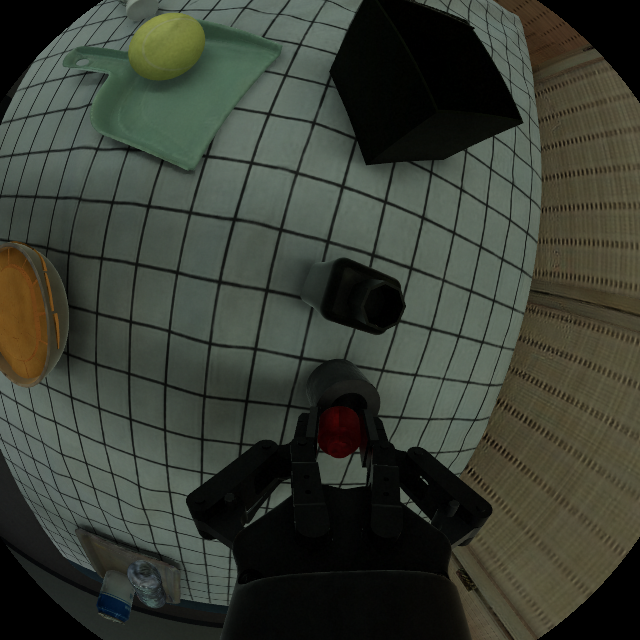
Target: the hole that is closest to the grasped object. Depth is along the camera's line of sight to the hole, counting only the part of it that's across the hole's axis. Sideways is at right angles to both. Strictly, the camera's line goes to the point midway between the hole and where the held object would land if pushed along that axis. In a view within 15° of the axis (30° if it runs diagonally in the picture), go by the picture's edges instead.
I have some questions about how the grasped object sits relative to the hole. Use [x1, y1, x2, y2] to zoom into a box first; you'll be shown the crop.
[290, 370, 390, 470]
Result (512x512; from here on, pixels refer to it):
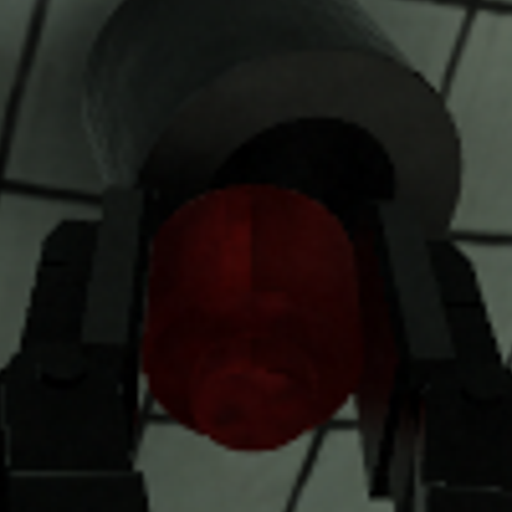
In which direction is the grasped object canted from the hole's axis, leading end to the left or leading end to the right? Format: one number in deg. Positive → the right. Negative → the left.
14
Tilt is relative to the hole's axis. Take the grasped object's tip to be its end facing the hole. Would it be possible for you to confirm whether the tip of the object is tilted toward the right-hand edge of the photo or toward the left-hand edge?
It is tilted toward the right-hand edge.
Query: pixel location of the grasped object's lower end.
(250, 266)
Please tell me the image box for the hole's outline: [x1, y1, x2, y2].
[201, 117, 396, 288]
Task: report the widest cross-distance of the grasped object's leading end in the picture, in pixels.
206 px
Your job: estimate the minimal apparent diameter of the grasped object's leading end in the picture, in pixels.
160 px
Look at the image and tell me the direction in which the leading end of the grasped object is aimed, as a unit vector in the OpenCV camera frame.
[0.04, -0.26, 0.96]
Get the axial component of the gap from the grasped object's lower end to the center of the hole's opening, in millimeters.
9.9 mm
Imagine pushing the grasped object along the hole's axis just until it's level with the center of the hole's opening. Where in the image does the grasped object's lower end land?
(232, 229)
